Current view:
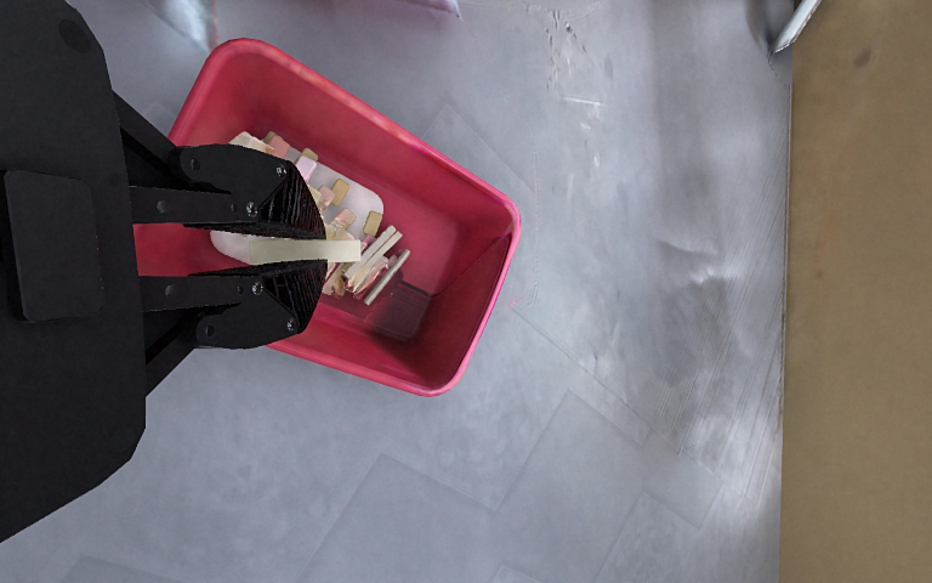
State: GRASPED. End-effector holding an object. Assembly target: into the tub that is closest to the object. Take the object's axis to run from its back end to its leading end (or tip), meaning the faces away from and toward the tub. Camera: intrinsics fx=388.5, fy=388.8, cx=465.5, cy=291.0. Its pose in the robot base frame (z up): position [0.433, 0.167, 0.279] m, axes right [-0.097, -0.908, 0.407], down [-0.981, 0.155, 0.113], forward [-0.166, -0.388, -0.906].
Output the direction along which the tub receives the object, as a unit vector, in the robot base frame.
[0.00, 0.00, -1.00]
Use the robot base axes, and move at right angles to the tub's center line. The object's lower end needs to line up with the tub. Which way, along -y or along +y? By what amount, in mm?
-y, 25.6 mm
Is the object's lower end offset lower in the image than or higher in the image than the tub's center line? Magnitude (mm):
lower, 4.9 mm
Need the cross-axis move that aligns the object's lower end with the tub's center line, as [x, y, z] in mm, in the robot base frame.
[2.2, -25.6, 0.0]
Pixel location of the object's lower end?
(308, 251)
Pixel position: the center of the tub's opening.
(358, 242)
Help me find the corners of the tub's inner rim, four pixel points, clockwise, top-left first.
(235, 32), (526, 214), (447, 395), (108, 283)
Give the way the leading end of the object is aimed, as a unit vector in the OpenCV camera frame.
[-0.42, -0.08, 0.91]
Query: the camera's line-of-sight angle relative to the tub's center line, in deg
9°
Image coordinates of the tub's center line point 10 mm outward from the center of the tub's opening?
(361, 242)
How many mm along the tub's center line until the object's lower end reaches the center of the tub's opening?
Unclear when looking along the axis: roughly 0 to 19 mm. A look from the side would settle it.
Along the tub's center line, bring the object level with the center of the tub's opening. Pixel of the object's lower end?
(308, 251)
